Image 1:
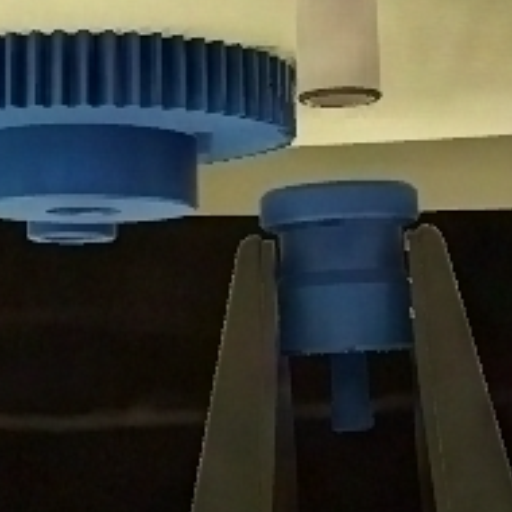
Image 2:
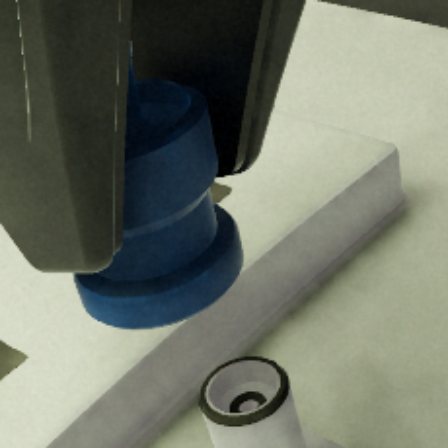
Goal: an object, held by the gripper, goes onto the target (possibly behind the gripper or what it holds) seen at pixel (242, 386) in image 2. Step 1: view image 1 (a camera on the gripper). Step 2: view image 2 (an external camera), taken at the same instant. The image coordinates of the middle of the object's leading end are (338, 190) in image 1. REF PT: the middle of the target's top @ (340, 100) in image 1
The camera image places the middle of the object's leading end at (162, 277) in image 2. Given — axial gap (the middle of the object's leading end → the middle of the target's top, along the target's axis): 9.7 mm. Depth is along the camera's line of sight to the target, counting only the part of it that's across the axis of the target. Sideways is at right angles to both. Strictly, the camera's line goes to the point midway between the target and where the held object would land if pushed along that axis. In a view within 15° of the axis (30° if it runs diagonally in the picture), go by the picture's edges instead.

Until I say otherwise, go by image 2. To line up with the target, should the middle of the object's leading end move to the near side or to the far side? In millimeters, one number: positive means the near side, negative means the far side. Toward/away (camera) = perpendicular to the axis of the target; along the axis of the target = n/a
+5.4
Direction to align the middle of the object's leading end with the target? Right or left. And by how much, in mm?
right, 4.0 mm
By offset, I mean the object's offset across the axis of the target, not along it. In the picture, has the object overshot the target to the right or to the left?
It has overshot to the left.
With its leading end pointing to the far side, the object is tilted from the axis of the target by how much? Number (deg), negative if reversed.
-1
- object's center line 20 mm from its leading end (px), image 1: (350, 404)
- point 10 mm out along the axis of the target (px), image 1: (344, 200)
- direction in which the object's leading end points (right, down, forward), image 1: [-0.05, -0.95, 0.30]
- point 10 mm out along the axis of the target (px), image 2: (216, 297)
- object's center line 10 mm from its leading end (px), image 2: (135, 174)
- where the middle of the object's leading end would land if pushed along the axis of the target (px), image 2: (189, 362)
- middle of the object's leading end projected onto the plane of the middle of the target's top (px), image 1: (333, 88)
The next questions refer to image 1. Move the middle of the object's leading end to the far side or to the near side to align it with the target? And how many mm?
far side, 6.7 mm
